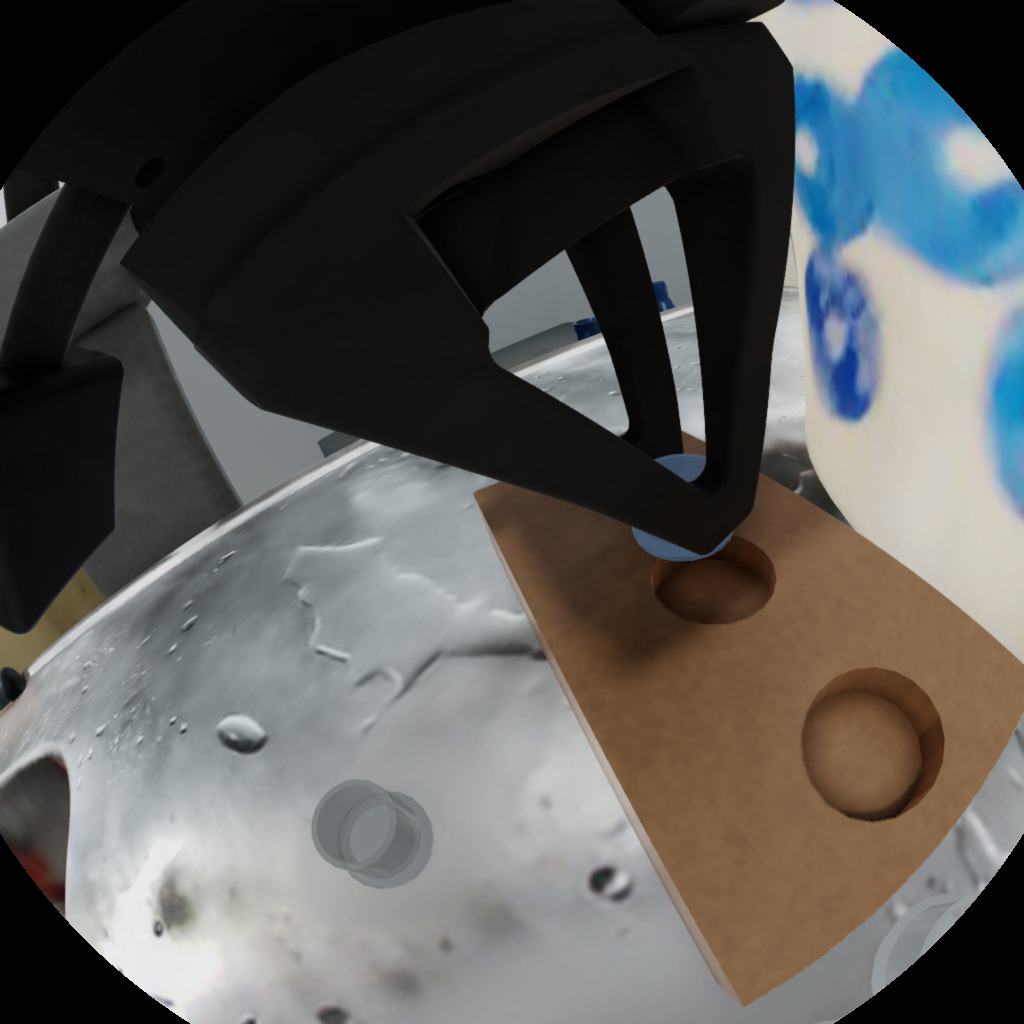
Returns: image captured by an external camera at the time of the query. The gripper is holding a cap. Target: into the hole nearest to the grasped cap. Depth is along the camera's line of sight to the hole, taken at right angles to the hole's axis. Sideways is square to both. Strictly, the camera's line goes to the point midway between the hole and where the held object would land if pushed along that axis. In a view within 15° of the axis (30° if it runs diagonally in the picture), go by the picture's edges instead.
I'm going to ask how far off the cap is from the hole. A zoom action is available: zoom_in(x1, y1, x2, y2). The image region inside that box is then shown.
zoom_in(490, 400, 800, 710)
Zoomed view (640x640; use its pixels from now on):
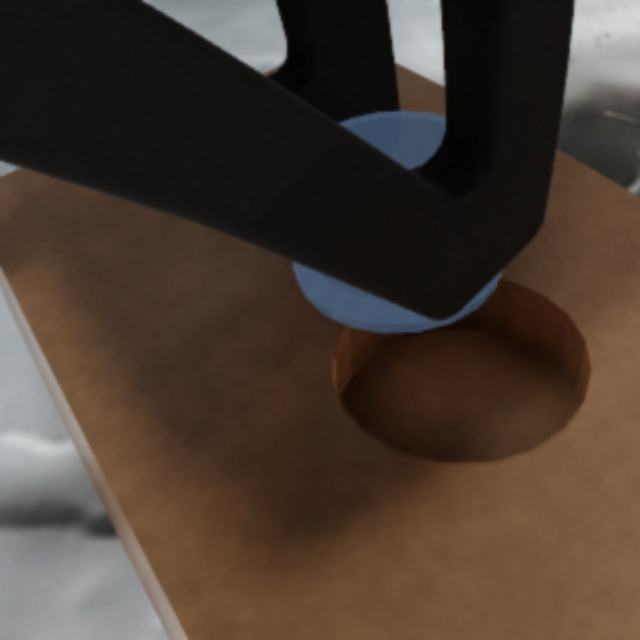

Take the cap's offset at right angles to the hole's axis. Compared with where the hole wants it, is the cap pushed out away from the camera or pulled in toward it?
Pushed out

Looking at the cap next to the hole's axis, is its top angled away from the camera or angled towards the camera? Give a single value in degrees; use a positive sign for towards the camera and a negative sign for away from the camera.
-0.8
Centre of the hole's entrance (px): (461, 359)
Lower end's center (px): (399, 263)
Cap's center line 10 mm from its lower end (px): (394, 182)
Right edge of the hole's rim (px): (590, 357)
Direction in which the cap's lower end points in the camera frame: [0.28, 0.82, 0.51]
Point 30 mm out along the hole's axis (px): (462, 62)
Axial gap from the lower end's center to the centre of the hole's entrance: 1 mm
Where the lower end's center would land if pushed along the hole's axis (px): (400, 269)
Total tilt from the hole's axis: 1.0 deg
